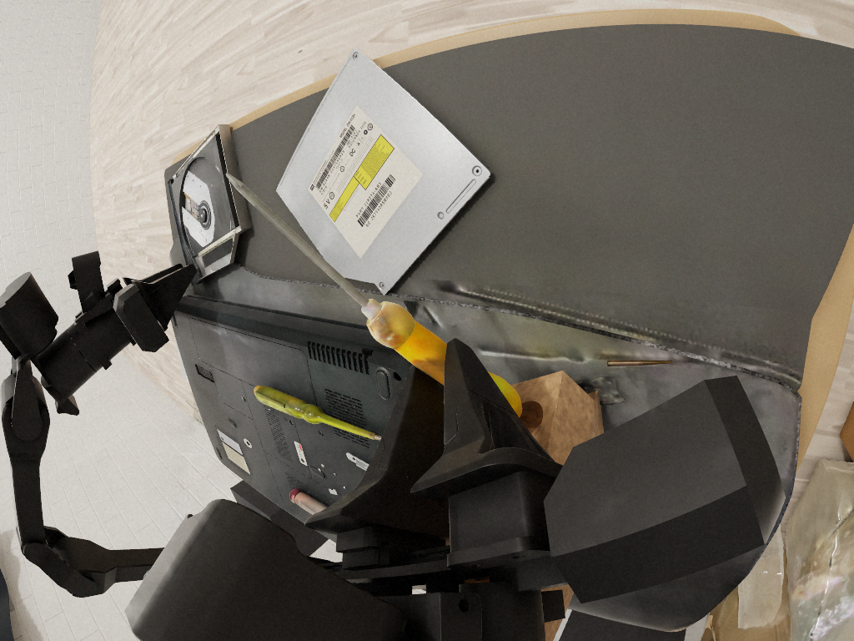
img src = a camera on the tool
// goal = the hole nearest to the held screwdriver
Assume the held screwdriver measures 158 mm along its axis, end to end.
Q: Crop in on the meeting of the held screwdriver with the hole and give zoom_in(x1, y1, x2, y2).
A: zoom_in(390, 300, 610, 520)
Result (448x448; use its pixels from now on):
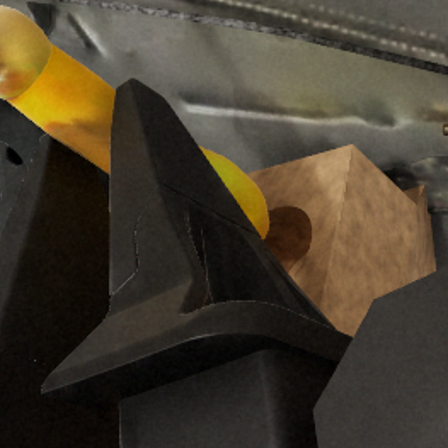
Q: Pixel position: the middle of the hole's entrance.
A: (270, 249)
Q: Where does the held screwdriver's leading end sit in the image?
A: (249, 234)
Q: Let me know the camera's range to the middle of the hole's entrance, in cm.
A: 18.1 cm
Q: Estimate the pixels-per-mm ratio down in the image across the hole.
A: 4.5
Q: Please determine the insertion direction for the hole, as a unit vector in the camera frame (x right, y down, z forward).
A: [0.73, 0.58, 0.35]
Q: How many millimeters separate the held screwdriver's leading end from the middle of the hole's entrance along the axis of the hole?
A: 2 mm
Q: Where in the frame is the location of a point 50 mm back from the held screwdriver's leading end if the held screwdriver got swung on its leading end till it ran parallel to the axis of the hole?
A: (91, 117)
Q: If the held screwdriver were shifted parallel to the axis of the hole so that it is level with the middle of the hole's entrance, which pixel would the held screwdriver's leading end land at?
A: (254, 237)
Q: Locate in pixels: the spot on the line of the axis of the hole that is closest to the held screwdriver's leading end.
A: (264, 245)
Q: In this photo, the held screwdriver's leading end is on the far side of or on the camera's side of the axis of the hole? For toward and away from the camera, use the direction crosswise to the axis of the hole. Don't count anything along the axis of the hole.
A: far side
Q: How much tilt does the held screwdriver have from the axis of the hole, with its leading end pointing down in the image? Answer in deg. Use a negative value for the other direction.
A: +1
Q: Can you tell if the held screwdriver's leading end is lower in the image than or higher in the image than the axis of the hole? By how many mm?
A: 0 mm
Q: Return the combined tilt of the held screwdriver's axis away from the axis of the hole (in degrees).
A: 1°
